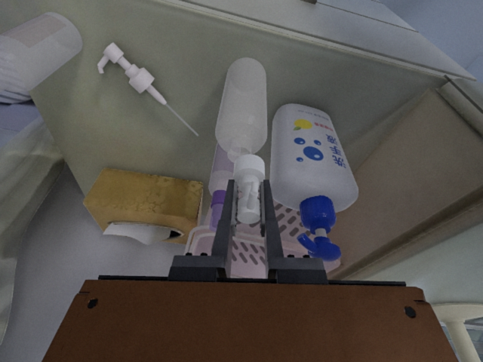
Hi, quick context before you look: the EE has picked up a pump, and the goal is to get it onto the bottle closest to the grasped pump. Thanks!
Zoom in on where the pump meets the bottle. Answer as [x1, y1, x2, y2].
[180, 90, 330, 240]
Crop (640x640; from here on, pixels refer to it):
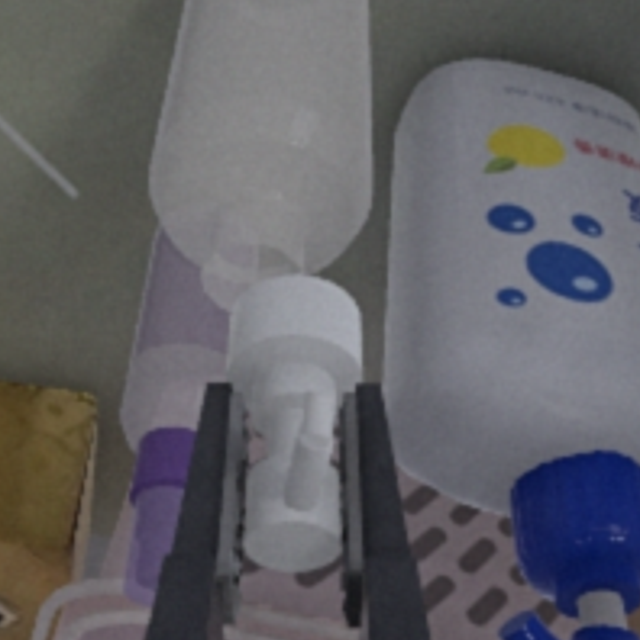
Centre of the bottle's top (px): (256, 233)
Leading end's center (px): (295, 320)
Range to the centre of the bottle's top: 19.4 cm
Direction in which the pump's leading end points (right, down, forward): [0.02, -0.74, 0.67]
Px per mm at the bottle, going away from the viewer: 3.9
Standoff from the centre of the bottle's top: 14.6 mm
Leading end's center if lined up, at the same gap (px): (251, 285)
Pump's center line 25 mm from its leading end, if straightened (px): (290, 422)
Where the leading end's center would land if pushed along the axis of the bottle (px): (297, 268)

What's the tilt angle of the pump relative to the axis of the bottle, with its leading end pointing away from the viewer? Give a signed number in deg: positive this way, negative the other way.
2

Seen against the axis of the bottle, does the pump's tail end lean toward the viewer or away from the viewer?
Toward

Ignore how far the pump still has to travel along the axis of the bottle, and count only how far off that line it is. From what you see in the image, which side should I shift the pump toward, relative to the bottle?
The left

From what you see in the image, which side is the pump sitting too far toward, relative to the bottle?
The right

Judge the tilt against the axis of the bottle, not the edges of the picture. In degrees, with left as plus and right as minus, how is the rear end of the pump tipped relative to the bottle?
-2°

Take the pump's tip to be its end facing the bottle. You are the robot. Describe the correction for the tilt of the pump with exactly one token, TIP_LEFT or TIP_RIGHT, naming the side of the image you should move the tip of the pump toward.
TIP_RIGHT

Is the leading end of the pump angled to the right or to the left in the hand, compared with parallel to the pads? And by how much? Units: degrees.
1 degree left

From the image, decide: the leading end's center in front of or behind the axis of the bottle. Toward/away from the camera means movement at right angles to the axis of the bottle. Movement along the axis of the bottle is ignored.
Behind

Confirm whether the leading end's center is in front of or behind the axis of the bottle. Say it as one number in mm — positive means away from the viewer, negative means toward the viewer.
8.5
